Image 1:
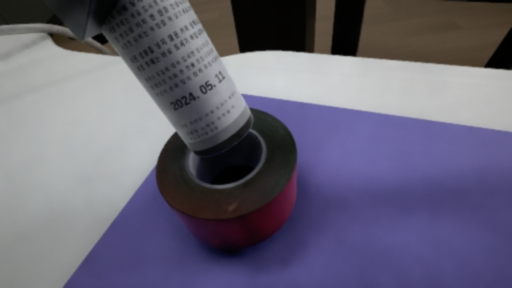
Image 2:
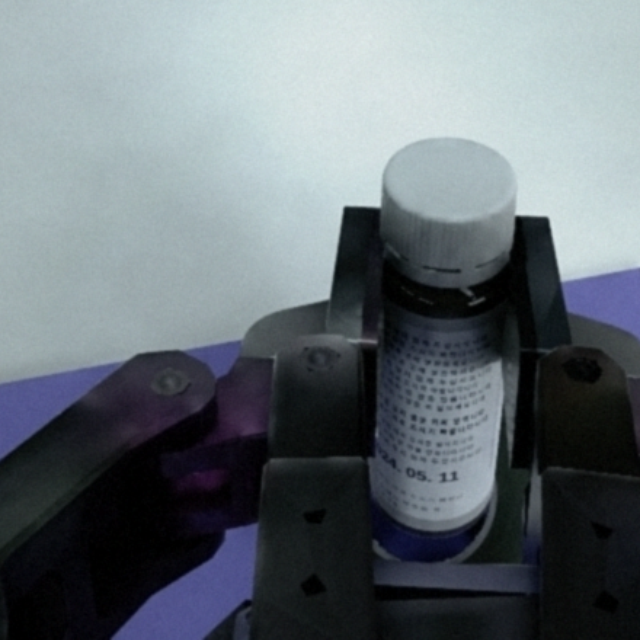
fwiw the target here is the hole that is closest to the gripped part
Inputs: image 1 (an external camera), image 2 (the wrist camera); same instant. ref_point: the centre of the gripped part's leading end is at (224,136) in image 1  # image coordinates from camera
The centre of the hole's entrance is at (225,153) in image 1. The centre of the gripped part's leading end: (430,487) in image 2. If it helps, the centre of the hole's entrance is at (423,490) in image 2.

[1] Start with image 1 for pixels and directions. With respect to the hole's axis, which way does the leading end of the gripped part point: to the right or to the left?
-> Right
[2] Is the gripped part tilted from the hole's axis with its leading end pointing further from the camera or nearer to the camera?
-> Nearer
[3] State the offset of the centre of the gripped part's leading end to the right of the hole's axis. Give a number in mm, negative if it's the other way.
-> 1.6
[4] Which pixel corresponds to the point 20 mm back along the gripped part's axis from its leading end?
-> (191,85)
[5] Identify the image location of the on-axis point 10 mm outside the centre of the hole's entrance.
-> (219,134)
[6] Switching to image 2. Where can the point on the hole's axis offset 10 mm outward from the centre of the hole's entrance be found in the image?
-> (423,481)
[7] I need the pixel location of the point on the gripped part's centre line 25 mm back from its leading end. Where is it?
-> (436,402)
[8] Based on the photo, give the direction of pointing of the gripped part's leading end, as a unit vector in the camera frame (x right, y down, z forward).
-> [-0.01, 0.83, 0.56]
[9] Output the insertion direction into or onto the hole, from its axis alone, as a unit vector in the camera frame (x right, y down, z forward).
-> [0.04, 0.50, 0.86]
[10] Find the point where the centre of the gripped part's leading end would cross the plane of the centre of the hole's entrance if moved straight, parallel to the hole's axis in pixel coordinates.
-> (430,494)
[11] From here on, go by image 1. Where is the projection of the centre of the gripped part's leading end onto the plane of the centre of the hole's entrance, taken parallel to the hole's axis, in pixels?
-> (229,151)
